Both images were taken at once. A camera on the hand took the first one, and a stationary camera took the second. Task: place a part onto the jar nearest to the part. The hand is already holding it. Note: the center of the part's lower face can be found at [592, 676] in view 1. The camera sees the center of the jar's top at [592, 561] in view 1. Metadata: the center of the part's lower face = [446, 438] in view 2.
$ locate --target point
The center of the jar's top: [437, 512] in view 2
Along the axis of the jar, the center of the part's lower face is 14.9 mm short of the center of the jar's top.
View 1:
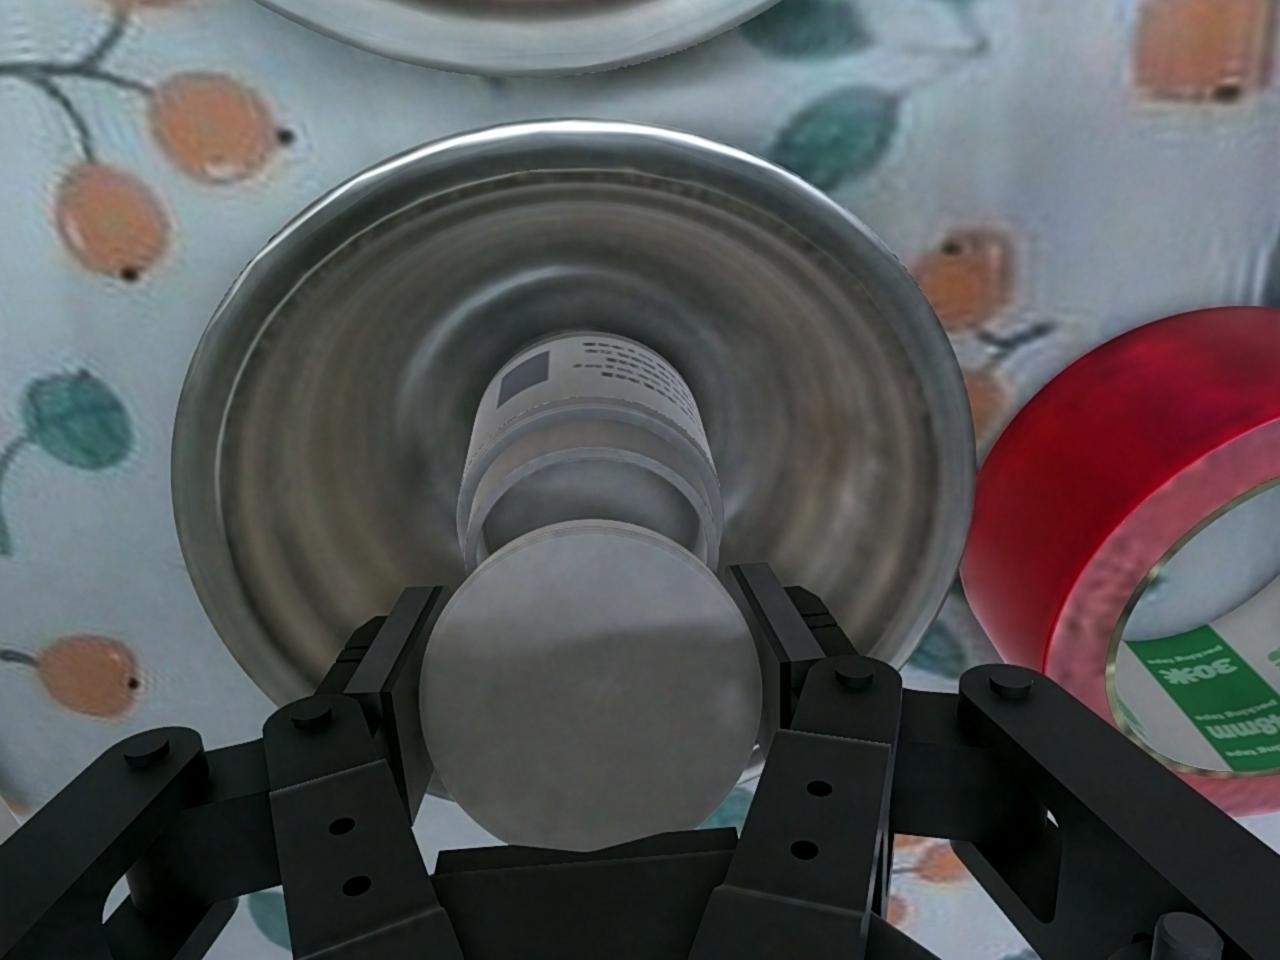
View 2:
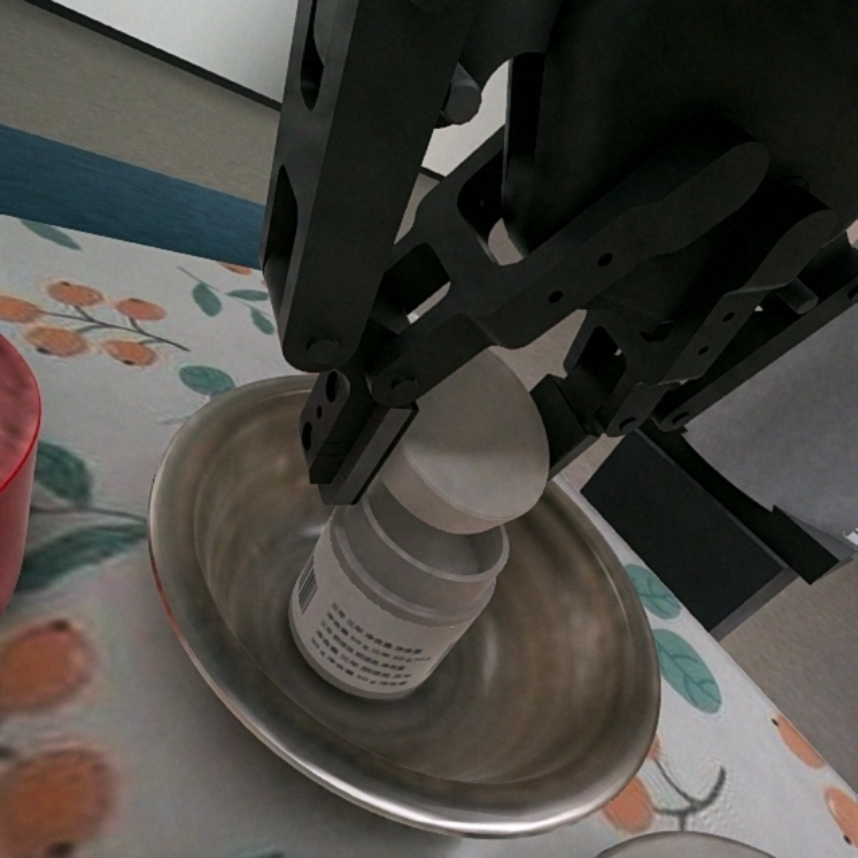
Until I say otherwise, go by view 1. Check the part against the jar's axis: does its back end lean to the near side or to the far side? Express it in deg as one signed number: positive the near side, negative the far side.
25.5
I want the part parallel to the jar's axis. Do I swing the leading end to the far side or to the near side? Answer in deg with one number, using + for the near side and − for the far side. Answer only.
25.5
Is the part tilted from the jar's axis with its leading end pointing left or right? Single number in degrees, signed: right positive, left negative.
1.1
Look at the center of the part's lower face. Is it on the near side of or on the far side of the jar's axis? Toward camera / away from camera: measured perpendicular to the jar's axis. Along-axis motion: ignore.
far side
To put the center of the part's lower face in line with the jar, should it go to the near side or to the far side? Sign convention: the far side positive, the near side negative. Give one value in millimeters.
-12.3
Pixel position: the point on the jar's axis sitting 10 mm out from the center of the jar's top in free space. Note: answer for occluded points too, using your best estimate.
[594, 595]
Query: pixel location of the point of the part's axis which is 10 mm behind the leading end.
[592, 694]
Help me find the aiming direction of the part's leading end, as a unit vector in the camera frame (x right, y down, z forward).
[-0.04, -0.05, 1.00]
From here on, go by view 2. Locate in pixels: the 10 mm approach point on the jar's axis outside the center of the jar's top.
[455, 485]
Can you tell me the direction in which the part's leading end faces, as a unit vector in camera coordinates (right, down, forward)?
[-0.57, 0.41, 0.71]
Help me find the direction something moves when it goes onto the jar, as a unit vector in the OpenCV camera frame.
[-0.44, 0.76, 0.48]
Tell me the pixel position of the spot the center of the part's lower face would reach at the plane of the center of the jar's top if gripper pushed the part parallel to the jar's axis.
[422, 479]
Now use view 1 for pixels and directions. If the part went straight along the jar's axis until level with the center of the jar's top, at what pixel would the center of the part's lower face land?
[591, 620]
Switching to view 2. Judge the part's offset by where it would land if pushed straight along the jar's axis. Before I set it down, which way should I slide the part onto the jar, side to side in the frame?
Right
